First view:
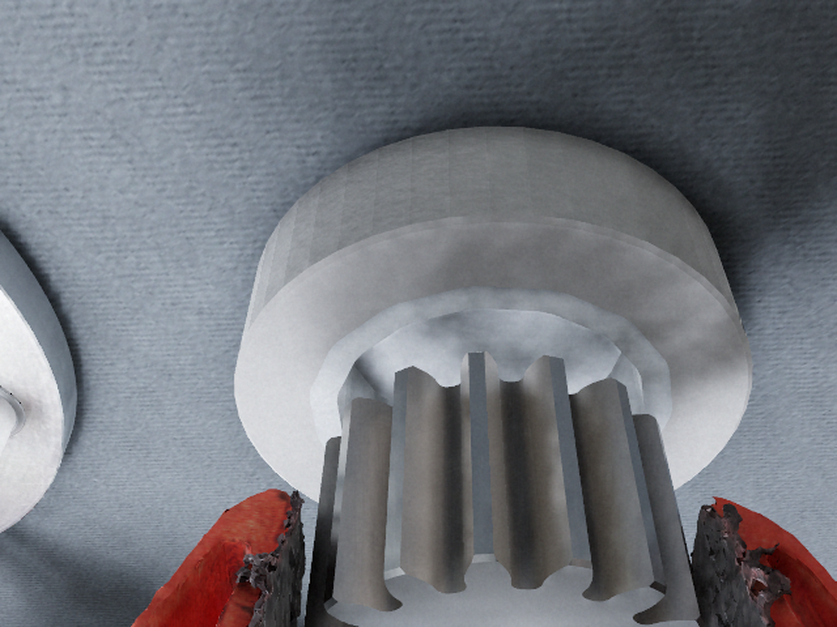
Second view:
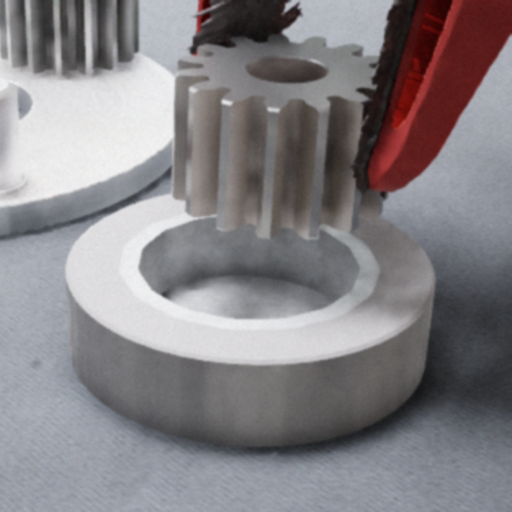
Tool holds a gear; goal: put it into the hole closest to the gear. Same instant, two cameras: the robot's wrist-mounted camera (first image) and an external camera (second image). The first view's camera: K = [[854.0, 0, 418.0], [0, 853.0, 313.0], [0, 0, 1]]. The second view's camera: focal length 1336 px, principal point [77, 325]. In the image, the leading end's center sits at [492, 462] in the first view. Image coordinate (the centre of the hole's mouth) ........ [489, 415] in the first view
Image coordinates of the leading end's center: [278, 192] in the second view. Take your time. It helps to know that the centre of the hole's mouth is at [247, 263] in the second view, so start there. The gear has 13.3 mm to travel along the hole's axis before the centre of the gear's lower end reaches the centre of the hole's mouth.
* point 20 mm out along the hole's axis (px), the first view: [495, 539]
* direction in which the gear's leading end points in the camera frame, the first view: [0.02, -0.70, 0.72]
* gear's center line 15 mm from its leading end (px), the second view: [283, 121]
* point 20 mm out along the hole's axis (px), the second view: [252, 172]
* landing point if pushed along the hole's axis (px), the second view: [275, 252]
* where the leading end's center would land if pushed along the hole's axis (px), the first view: [488, 382]
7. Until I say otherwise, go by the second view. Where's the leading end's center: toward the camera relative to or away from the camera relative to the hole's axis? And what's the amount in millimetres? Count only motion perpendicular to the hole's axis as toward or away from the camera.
away, 5 mm
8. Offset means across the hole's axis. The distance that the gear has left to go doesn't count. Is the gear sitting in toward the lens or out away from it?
out
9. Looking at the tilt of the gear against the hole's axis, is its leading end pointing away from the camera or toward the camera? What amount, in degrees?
toward, 1°
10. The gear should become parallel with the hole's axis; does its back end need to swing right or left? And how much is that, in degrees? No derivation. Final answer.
left, 1°
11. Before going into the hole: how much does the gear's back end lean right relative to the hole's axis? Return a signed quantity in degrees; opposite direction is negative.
+1
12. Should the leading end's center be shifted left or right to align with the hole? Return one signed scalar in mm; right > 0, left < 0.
-5
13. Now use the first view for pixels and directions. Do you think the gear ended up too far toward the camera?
Yes
